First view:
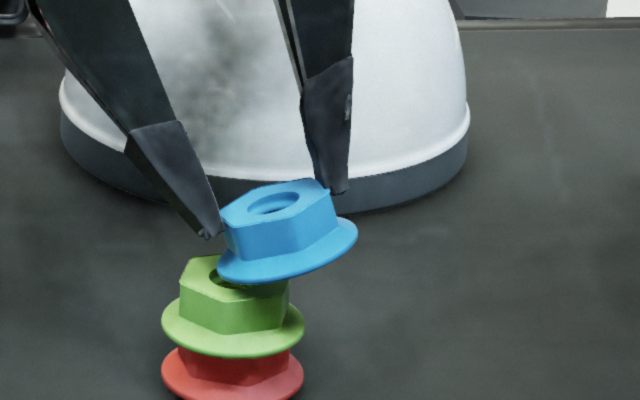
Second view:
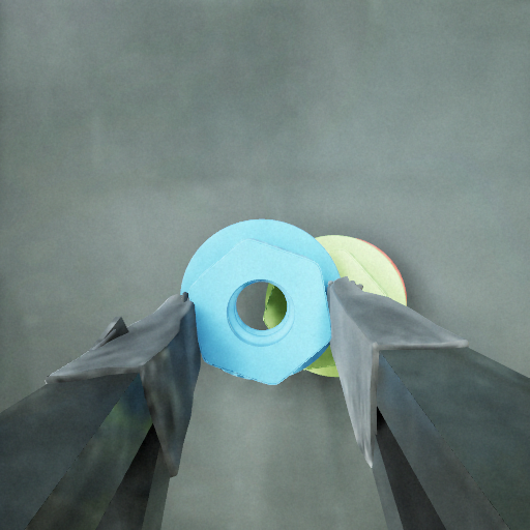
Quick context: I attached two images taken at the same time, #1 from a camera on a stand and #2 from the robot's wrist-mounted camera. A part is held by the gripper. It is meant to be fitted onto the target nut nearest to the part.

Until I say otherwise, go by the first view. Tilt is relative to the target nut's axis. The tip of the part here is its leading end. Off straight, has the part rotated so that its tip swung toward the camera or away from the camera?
Toward the camera

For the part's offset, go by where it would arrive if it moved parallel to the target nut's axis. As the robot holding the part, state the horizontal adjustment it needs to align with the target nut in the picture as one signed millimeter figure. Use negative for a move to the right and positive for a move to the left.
+12 mm

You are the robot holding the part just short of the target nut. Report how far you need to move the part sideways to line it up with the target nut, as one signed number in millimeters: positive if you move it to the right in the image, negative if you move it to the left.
-12 mm

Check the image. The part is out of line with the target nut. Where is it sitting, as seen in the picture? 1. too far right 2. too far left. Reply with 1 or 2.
1

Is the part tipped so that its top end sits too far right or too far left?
left
